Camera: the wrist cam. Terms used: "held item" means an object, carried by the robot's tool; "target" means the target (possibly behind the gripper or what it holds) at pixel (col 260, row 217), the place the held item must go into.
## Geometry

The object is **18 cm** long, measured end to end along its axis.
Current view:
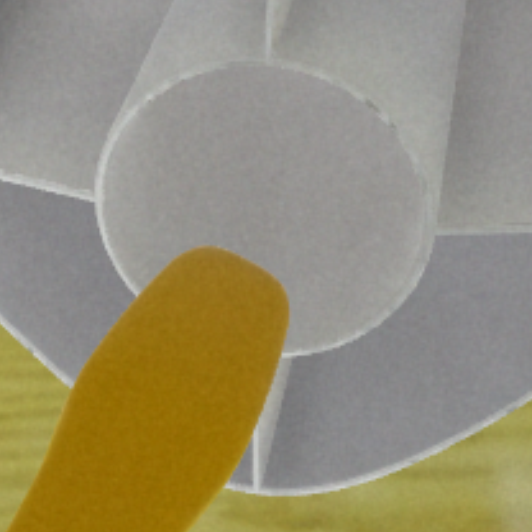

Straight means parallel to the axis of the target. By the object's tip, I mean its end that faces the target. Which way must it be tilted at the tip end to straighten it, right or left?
left
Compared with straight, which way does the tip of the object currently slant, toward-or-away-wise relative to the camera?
Away from the camera
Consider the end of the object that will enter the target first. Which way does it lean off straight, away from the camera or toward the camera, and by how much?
Away from the camera, 7°
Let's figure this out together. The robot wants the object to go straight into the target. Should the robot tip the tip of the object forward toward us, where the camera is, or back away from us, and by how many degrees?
Forward toward us, 7 degrees.
